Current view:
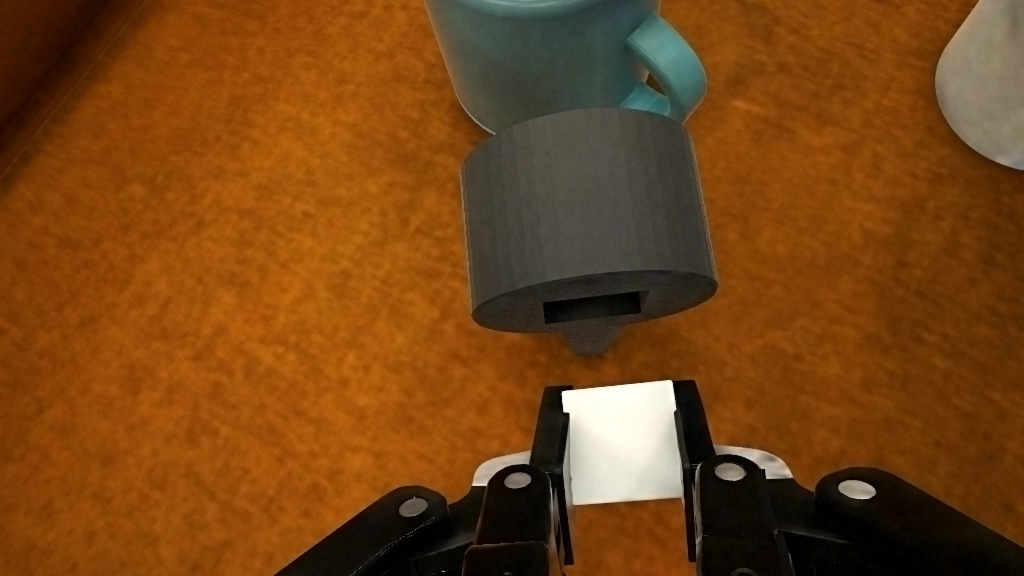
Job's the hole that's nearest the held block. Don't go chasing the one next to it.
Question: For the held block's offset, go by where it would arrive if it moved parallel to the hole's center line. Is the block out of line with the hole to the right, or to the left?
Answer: right

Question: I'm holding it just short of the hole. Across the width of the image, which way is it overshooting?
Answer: To the right.

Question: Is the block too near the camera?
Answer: No

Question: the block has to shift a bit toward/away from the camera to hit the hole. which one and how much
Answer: toward, 2.8 mm

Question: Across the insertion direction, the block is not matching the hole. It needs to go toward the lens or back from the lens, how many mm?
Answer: Toward the lens, 2.8 mm.
